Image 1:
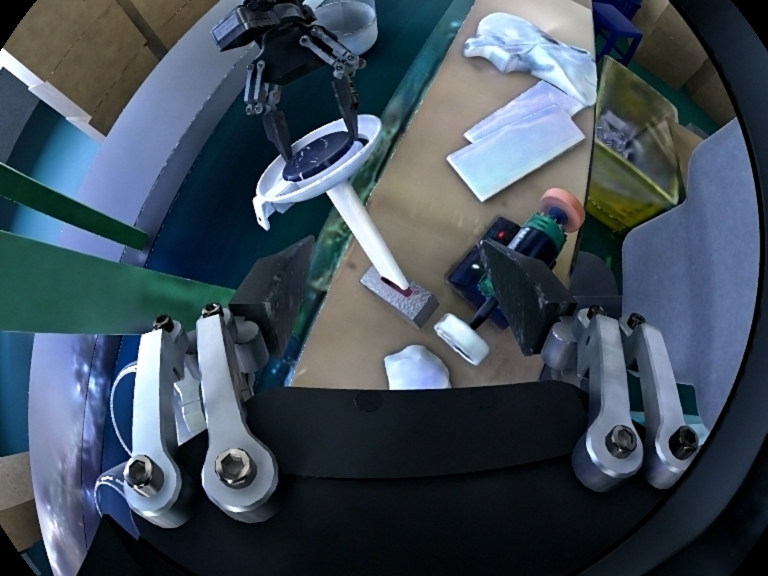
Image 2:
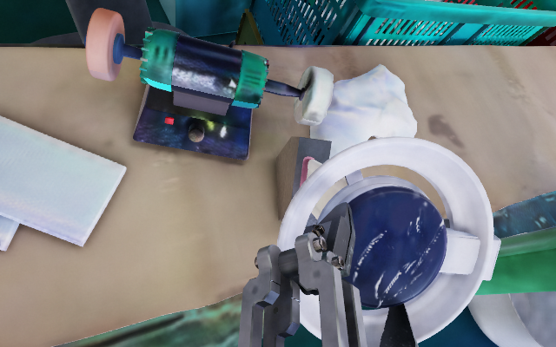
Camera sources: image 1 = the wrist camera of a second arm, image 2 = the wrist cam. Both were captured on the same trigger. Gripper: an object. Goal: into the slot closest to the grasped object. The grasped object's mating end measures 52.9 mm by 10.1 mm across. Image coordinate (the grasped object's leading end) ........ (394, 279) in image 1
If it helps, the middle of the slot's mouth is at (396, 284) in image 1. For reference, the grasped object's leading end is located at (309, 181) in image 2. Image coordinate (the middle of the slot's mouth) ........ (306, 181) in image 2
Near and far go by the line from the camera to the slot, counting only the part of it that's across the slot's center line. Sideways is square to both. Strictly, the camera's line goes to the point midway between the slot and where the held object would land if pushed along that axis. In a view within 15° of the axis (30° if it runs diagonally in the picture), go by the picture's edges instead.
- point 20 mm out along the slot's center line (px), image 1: (390, 277)
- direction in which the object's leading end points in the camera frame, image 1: [0.38, 0.57, 0.73]
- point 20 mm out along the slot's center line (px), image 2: (311, 184)
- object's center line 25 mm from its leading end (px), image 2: (314, 185)
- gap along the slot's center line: 13.8 mm
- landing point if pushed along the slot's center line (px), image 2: (305, 179)
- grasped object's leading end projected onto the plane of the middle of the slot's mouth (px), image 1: (398, 284)
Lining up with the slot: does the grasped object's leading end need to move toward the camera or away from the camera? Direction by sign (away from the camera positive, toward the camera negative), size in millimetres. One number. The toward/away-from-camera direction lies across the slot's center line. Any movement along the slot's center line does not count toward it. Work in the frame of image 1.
1.9
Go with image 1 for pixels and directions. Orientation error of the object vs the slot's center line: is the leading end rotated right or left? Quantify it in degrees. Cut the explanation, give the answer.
left, 5°
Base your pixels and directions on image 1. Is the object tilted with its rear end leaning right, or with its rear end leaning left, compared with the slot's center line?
right
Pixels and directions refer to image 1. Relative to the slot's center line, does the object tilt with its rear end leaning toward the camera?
no
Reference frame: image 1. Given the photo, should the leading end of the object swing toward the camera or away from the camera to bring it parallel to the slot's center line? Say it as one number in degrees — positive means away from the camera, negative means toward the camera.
6
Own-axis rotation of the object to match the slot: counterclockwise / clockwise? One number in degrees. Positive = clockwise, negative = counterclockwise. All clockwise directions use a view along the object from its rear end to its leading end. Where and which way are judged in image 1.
0
